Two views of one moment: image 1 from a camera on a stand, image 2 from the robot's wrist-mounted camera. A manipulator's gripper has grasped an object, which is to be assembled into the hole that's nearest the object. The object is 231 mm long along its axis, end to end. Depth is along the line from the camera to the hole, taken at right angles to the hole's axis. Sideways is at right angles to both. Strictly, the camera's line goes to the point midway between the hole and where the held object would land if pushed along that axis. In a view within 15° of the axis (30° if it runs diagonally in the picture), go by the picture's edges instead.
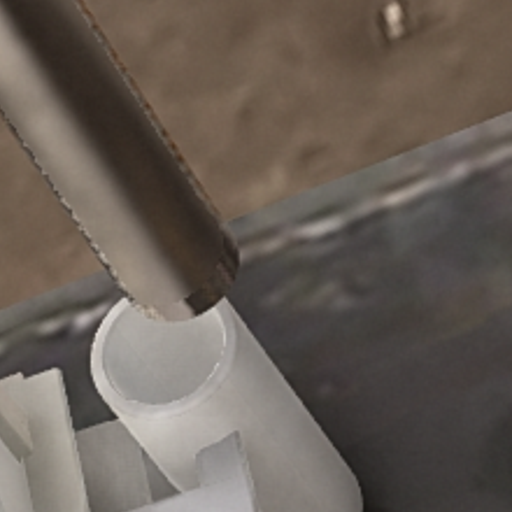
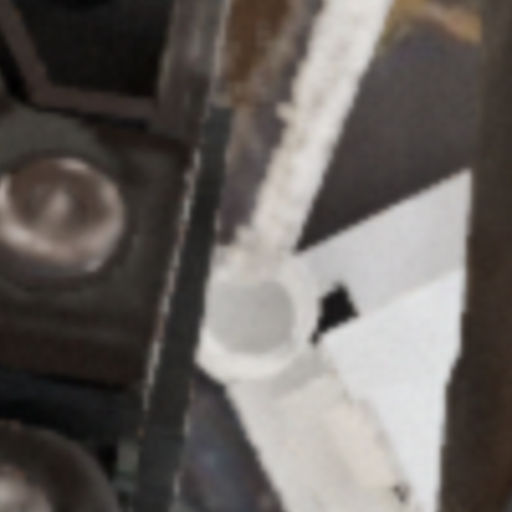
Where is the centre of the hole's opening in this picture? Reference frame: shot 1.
[163, 346]
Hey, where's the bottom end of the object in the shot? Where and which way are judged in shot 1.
[180, 266]
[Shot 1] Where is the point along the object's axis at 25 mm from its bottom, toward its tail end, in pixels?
[117, 173]
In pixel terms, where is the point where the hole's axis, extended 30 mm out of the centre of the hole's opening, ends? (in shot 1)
[80, 239]
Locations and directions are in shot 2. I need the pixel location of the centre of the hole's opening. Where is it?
[254, 304]
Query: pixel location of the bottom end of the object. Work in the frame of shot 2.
[243, 233]
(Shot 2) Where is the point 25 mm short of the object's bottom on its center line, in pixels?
[249, 205]
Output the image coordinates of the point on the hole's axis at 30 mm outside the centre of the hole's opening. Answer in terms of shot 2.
[262, 286]
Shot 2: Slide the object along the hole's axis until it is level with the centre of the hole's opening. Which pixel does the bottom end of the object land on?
[239, 248]
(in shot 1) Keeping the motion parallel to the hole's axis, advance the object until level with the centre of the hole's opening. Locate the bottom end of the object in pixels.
[230, 335]
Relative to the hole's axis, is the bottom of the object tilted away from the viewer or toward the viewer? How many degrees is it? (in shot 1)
2° away
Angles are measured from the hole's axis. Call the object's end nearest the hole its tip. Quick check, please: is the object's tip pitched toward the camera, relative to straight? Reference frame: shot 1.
No
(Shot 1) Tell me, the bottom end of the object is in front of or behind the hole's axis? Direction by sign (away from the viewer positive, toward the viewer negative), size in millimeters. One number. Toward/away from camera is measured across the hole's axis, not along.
-5
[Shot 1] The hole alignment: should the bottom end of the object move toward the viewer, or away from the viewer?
away
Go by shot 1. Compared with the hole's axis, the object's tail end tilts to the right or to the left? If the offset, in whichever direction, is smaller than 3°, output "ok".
ok
